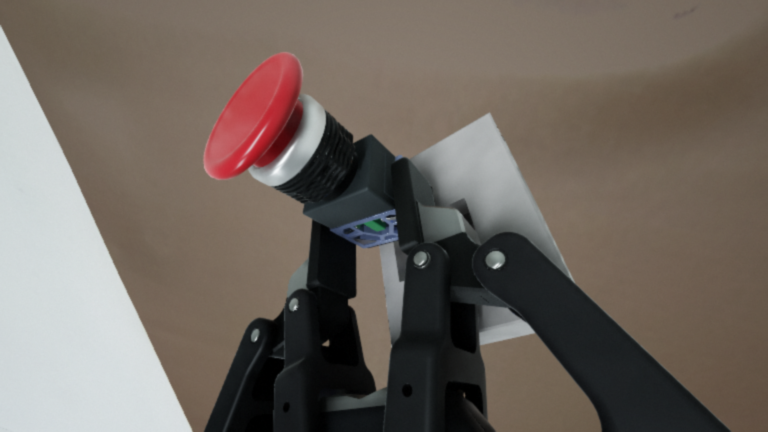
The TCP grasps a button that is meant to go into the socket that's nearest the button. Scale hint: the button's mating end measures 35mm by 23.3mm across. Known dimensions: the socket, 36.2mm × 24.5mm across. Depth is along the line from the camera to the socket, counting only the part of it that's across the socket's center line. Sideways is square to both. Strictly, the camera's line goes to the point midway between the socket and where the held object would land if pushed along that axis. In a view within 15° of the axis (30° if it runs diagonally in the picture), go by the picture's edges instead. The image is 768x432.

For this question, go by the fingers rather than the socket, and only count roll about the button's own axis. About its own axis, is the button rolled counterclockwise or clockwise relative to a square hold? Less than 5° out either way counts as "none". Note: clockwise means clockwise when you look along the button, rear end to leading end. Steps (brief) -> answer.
Across its leading end, its midline runs from [399, 241] to [399, 198]
Square in the fingers, that would run from [402, 240] to [396, 199]
So it's rolled about 9° clockwise
Answer: clockwise

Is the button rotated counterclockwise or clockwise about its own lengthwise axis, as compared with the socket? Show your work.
Across its leading end, its midline runs from [399, 241] to [399, 198]
Matched to the socket, that would run from [403, 240] to [396, 200]
So it's rolled about 10° clockwise
Answer: clockwise

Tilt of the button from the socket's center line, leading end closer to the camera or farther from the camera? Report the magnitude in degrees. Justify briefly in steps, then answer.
If it were straight, the button would be seen about 42° from end-on
It's seen about 42° from end-on
Its rear end leans 42 - 42 = 0°
Answer: 0°

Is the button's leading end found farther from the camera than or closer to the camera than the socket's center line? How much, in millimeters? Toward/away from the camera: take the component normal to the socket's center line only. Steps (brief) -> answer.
Leading end at [399, 219], socket at [431, 240]
Gap along the axis ≈ 1.4 mm
Pushed straight in, it lands at [401, 220]
Its miss has a component of 36.5 px farther from the camera
Scale that way ≈ 1.83 px/mm
Offset = 36.5 / 1.83 = 19.9 mm
Answer: 19.9 mm farther

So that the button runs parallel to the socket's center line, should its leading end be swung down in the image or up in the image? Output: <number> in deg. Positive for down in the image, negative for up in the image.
0
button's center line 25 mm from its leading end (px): [364, 194]
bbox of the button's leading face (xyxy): [368, 187, 435, 249]
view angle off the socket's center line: 35°
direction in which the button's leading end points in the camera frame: [0.59, 0.39, 0.71]
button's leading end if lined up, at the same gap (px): [430, 239]
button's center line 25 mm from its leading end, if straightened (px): [364, 194]
